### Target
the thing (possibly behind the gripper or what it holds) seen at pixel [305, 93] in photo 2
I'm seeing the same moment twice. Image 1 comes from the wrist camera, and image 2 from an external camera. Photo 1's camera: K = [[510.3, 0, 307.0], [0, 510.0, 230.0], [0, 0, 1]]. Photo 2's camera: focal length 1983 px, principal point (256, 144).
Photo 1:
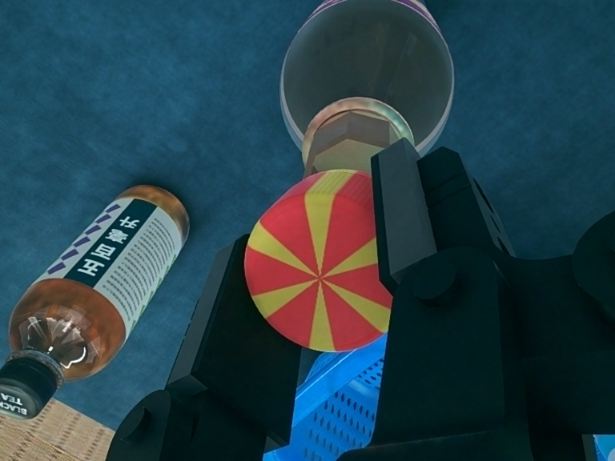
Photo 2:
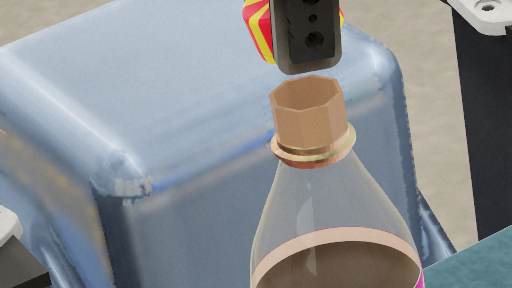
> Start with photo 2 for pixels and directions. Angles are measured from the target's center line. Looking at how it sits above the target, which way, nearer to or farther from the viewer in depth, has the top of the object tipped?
Toward the viewer

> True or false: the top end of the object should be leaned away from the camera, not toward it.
True

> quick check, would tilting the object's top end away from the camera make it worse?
no

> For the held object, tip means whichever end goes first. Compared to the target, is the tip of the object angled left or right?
Right.

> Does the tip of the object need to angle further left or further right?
Further left

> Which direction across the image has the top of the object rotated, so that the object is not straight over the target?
Left

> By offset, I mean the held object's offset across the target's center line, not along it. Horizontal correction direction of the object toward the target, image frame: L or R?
L

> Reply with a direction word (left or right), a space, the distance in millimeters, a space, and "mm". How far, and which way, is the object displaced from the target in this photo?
right 2.0 mm

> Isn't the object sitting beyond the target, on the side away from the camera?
No

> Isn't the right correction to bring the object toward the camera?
No

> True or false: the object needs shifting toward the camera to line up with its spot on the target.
False
